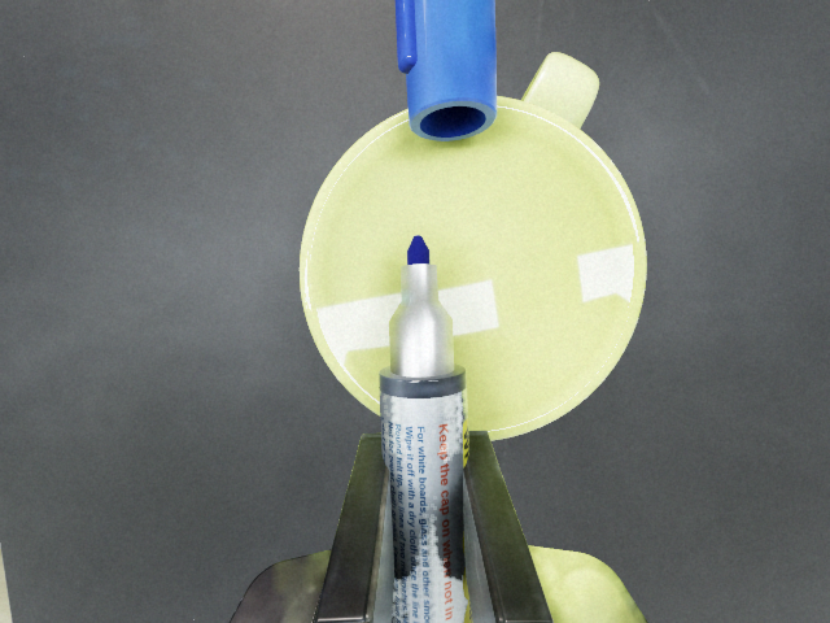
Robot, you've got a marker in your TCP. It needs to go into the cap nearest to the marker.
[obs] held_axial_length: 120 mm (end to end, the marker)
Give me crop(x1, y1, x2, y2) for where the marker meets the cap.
crop(170, 30, 560, 420)
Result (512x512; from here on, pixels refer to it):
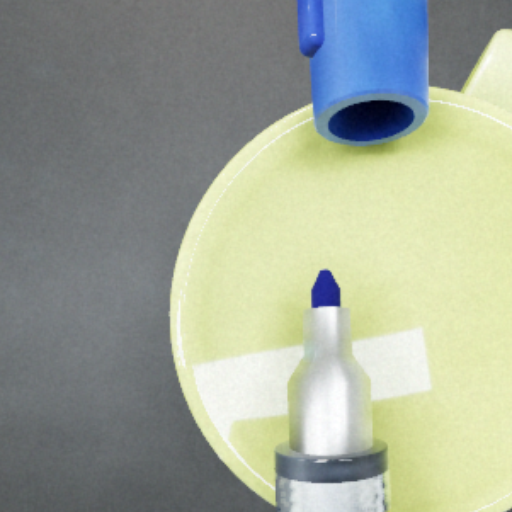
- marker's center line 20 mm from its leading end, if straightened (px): (331, 396)
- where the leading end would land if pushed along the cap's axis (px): (317, 118)
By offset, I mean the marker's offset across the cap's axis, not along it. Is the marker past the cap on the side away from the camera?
No
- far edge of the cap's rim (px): (369, 140)
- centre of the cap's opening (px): (370, 122)
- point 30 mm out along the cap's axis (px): (378, 318)
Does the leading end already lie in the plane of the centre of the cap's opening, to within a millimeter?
no
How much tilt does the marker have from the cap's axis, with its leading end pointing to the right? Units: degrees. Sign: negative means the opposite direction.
0.7
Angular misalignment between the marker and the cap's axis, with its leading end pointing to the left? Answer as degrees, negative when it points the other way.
-0.7
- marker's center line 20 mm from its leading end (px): (329, 397)
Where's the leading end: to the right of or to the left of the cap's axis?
left
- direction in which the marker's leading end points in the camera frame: [-0.04, -1.00, -0.04]
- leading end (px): (324, 268)
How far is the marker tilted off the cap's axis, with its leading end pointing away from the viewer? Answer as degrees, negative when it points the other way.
3.3
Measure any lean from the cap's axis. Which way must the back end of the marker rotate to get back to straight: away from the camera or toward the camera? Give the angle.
Away from the camera, 3.3°
